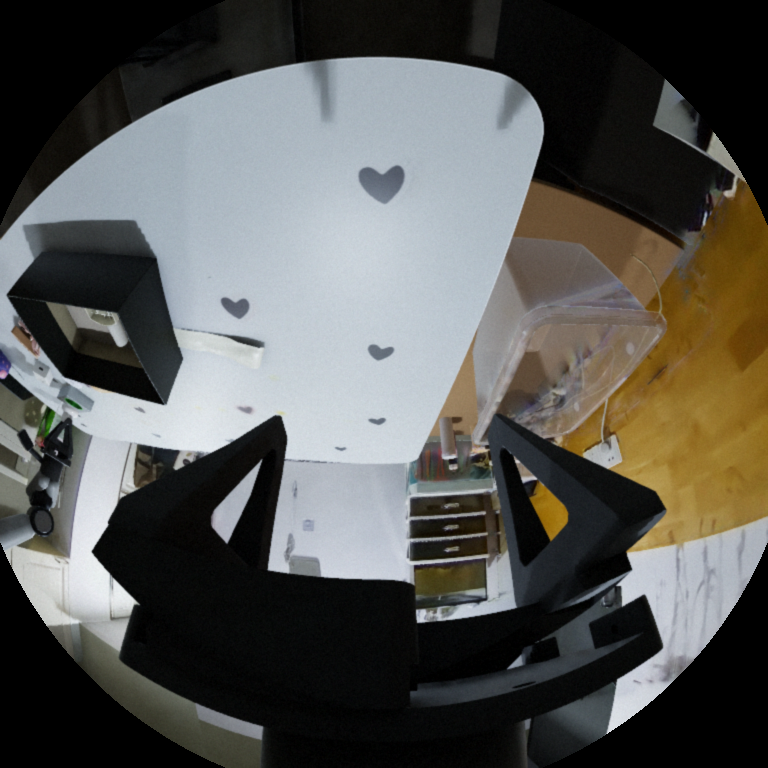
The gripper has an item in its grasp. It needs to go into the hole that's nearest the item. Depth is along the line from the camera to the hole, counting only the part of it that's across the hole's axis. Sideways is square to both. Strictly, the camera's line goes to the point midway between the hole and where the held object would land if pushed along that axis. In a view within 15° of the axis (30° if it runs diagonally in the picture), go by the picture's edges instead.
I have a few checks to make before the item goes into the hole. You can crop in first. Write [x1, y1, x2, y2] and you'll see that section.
[20, 330, 120, 430]
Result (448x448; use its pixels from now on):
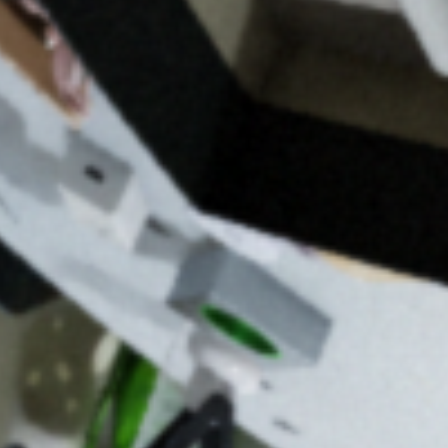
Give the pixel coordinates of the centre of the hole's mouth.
[240, 332]
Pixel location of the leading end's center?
[227, 352]
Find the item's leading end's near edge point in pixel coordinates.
[230, 343]
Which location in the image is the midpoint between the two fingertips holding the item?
[217, 397]
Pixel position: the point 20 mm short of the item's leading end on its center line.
[213, 386]
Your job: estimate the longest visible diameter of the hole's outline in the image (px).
87 px
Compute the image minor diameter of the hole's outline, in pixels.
19 px
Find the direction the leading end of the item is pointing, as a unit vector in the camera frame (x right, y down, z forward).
[-0.01, -0.84, 0.54]
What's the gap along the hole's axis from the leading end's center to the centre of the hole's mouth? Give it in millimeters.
13.6 mm
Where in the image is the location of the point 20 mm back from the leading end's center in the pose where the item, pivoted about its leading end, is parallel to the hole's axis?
[214, 387]
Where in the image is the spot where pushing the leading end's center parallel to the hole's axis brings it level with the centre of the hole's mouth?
[236, 329]
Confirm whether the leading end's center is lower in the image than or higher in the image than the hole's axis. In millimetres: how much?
Can't tell exactly from this view: probably between 5.0 mm higher and 6.0 mm lower. I'd look again from closer, or from another side.
